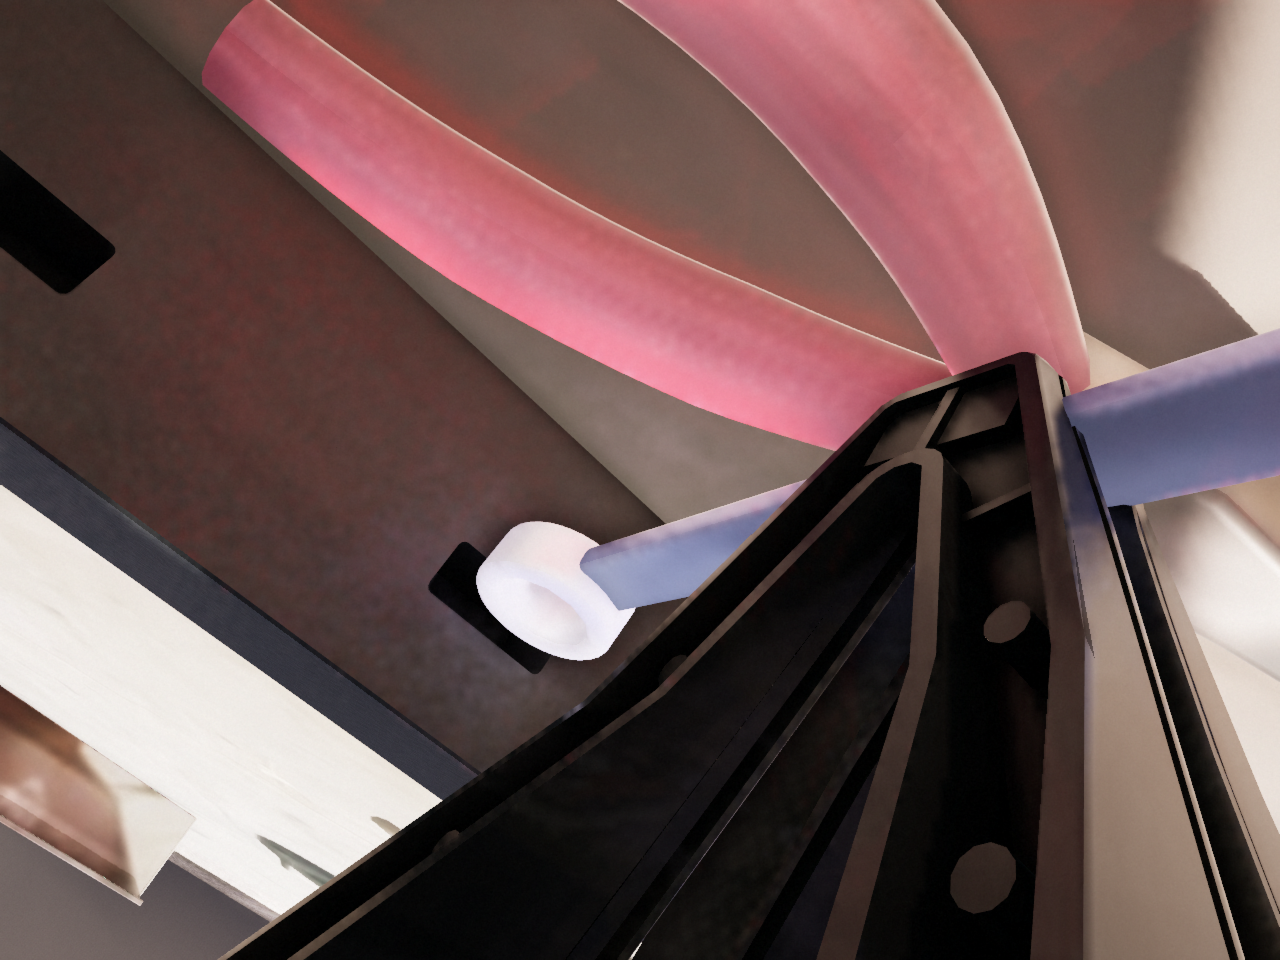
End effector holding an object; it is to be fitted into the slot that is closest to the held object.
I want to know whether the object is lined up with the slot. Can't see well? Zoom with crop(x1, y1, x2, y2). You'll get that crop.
crop(310, 310, 820, 820)
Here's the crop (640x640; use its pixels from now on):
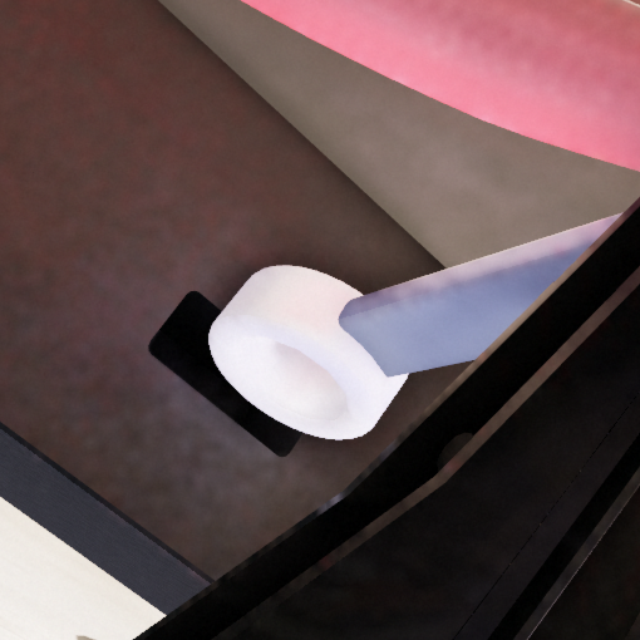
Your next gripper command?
Swing the object's back end 3.8° toward the bottom of the picture and 4.4° toward the viewer, pivoting on its leading end. Roll it 2.2° anticlockwise, as seen from its back end. Then slide it straight in.
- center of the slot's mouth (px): (238, 374)
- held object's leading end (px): (257, 369)
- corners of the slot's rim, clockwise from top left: (190, 284), (325, 397), (286, 462), (145, 349)
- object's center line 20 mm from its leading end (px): (383, 336)
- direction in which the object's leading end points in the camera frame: [-0.62, 0.23, 0.75]
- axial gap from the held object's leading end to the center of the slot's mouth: 4 mm
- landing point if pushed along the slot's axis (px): (239, 371)
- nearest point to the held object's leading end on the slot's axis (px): (257, 372)
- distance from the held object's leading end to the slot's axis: 0 mm
